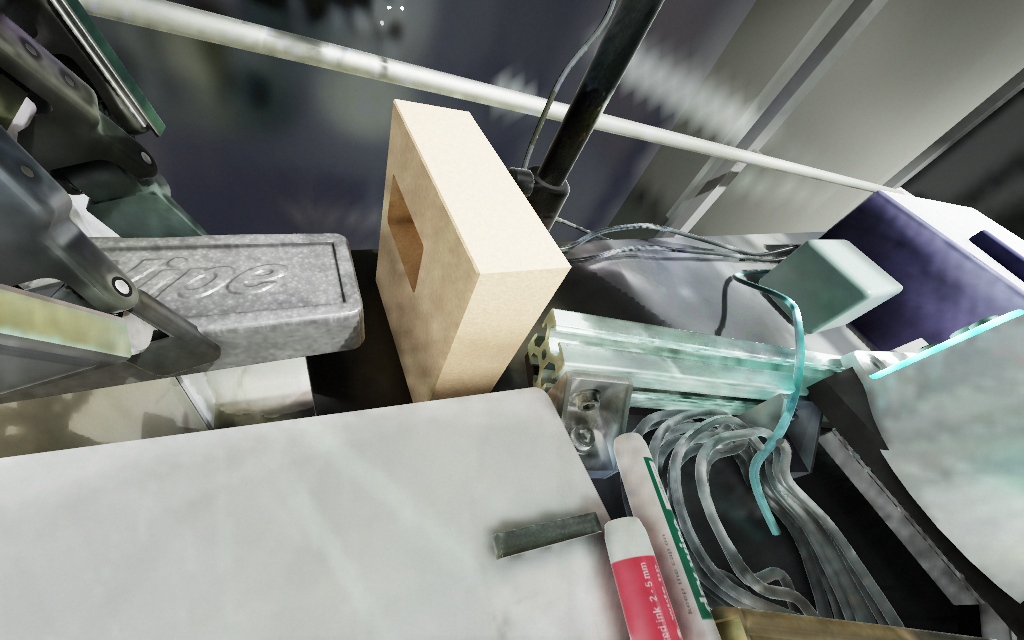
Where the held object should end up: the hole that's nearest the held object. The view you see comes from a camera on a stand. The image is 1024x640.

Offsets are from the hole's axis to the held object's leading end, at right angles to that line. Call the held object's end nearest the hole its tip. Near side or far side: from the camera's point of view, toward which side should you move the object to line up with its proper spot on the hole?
Near side

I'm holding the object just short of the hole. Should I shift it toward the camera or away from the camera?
I should shift it toward the camera.

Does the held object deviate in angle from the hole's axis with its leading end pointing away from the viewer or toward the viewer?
Toward

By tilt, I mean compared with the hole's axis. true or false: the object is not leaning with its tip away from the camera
true

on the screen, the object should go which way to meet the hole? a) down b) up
b

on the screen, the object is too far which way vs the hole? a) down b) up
a
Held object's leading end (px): (357, 289)
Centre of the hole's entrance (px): (403, 232)
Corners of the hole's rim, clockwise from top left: (392, 171), (424, 248), (414, 295), (387, 220)
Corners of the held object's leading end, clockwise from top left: (349, 235), (367, 308), (366, 344), (350, 274)
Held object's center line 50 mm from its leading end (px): (228, 300)
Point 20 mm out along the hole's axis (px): (357, 233)
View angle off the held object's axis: 84 degrees

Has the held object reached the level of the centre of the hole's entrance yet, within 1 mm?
No
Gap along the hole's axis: 20.7 mm
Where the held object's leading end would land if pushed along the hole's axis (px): (401, 285)
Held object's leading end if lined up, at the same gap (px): (355, 233)
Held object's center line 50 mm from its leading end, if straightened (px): (228, 300)
